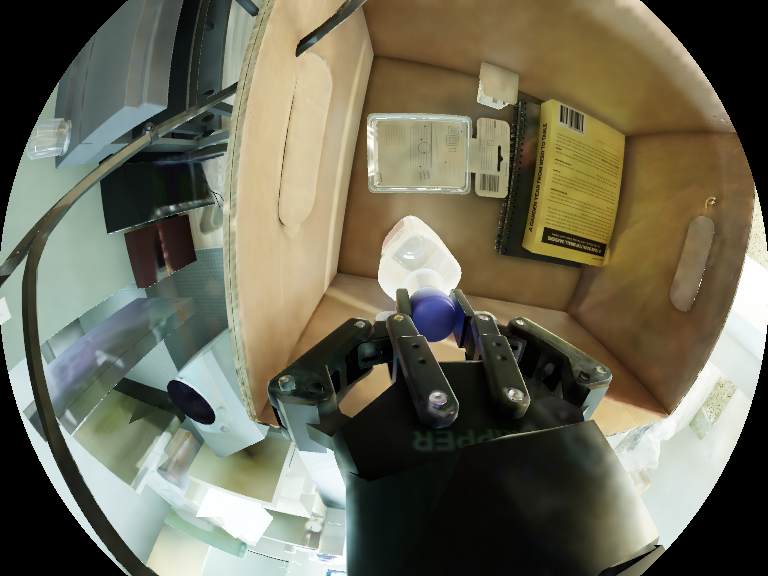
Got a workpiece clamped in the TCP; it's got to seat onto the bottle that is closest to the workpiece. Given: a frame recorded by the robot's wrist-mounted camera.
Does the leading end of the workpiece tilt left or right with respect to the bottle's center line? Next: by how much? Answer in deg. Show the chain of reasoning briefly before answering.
Leading end at x=428, y=308
20 mm back along its center line: x=433, y=319
If it were straight, that would be at x=431, y=324
The difference has a component of 2.4 px right
At about 1.74 px/mm, that's 2.4 / 1.74 = 1.4 mm
Its tail end leans asin(1.4 / 20) = 4° that way, so its leading end points left
So: 4° left

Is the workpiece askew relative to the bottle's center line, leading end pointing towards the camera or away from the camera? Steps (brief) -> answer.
If it were straight, the workpiece would be seen about 28° from end-on
It's seen about 20° from end-on
Its tail end leans 28 - 20 = 8° towards the camera, so its leading end points away from the camera
So: Away

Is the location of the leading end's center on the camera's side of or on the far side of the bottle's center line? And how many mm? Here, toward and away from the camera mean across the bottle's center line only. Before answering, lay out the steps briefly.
Leading end at x=428, y=308, bottle at x=426, y=300
Gap along the axis ≈ 13.9 mm
Pushed straight on, it lands at x=425, y=299
Its miss has a component of 0.9 px towards the camera
Scale that way ≈ 1.3 px/mm
Offset = 0.9 / 1.3 = 0.7 mm
So: 0.7 mm to the camera's side

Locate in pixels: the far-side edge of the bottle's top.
x=429, y=314

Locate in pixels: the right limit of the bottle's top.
x=442, y=296

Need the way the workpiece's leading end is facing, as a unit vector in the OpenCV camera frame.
[0.01, -0.23, 0.97]
